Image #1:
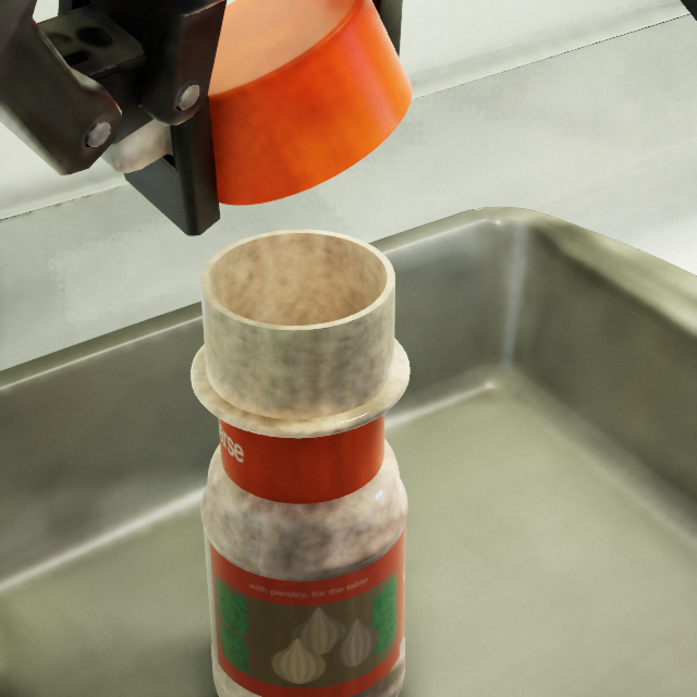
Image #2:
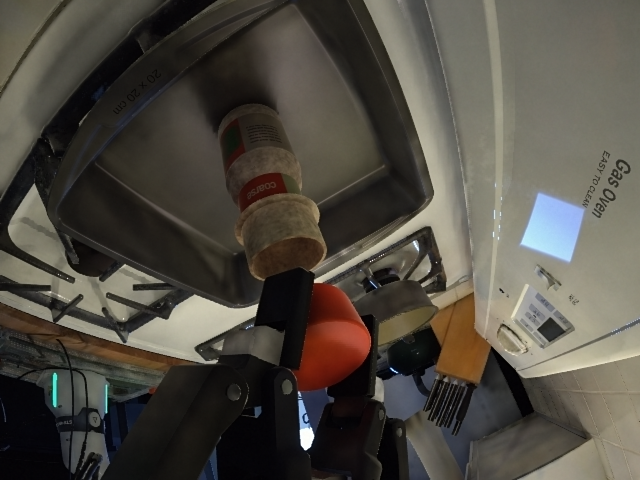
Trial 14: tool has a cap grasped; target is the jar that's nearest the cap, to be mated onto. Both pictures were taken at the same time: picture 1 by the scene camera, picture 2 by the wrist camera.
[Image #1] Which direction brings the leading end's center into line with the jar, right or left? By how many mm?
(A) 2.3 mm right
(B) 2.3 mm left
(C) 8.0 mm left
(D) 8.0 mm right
B

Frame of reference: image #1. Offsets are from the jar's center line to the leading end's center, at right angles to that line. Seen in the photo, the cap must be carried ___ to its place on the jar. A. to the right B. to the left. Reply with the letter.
B

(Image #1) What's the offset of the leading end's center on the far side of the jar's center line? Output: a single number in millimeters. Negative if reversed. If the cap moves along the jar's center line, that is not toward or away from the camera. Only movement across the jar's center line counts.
-0.5

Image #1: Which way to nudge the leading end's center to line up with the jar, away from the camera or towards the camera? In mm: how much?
Away, 0.5 mm
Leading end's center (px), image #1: [306, 135]
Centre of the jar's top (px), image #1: [297, 276]
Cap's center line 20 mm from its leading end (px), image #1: [259, 45]
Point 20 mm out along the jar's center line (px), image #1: [295, 187]
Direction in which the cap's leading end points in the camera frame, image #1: [0.41, 0.75, 0.52]
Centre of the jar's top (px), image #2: [288, 261]
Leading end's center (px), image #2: [305, 322]
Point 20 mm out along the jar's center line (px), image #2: [299, 297]
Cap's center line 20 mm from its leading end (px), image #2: [318, 355]
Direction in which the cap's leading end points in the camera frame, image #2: [-0.31, -0.48, 0.82]
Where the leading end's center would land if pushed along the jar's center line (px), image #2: [287, 263]
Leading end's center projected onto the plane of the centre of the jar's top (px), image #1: [309, 277]
